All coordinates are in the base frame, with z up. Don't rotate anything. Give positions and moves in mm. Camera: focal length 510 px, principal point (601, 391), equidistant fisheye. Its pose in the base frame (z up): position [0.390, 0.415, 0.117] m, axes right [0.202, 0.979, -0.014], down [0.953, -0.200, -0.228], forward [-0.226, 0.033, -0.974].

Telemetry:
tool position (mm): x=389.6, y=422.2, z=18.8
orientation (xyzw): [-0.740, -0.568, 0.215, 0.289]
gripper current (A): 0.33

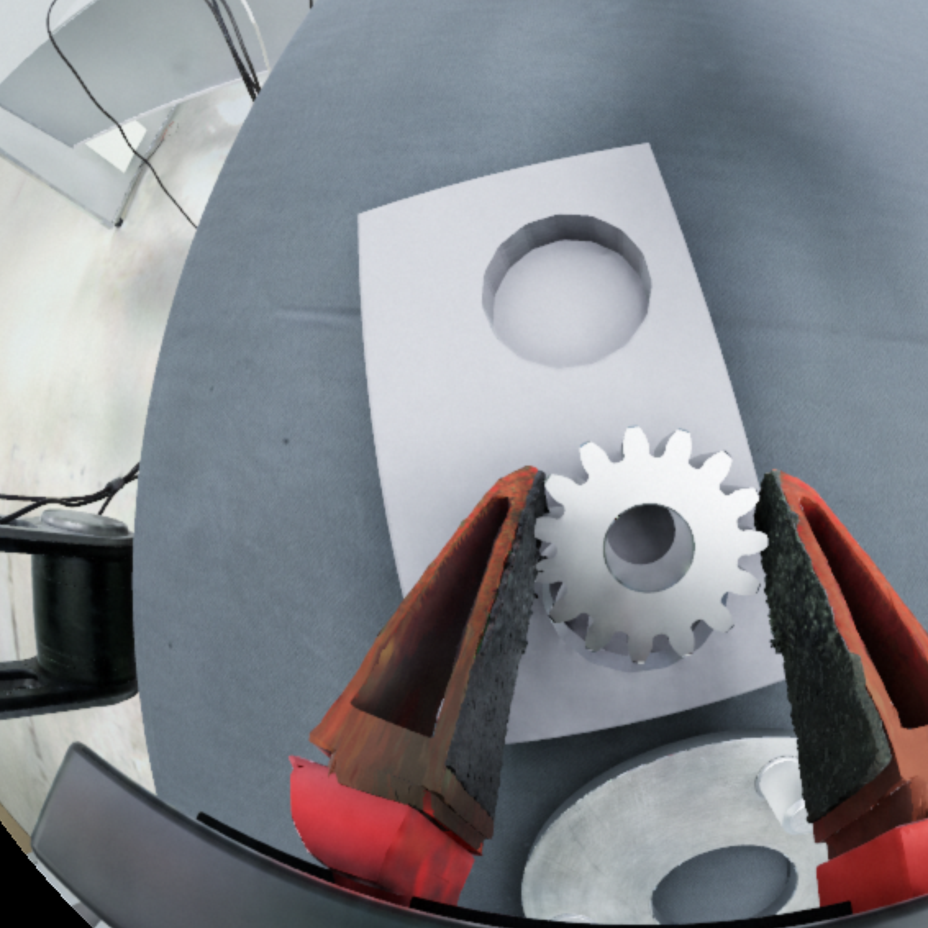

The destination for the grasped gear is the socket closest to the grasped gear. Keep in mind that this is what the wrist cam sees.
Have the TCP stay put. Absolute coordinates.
x=389.6, y=422.2, z=18.8
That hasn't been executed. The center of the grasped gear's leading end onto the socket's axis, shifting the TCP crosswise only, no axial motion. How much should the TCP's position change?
x=13.0, y=-3.0, z=0.0
